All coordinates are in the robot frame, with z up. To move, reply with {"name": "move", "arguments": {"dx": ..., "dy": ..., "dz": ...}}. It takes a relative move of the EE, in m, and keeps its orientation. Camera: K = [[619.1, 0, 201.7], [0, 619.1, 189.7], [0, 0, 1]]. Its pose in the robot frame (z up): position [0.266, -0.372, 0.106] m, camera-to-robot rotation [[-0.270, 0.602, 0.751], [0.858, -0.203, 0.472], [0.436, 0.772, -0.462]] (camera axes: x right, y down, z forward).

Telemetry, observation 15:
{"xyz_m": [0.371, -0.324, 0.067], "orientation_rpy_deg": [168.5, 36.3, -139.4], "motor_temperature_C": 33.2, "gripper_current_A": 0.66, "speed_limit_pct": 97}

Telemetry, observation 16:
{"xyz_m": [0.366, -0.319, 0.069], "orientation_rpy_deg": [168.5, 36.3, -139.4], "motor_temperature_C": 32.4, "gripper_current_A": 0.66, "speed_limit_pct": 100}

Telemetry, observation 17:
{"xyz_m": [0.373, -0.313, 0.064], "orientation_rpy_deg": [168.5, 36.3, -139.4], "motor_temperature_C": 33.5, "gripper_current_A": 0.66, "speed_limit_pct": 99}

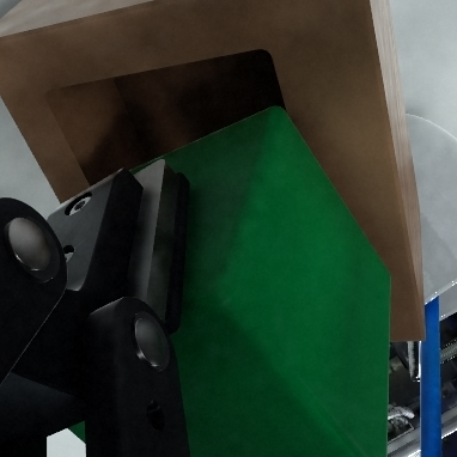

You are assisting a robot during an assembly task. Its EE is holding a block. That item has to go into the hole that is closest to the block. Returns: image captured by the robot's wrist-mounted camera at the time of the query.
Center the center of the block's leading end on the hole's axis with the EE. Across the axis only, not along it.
{"name": "move", "arguments": {"dx": -0.006, "dy": -0.011, "dz": -0.012}}
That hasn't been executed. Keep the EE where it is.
{"name": "move", "arguments": {"dx": 0.000, "dy": 0.000, "dz": 0.000}}
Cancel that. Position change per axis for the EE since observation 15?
[0.002, 0.011, -0.003]
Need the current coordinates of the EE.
[0.373, -0.313, 0.064]
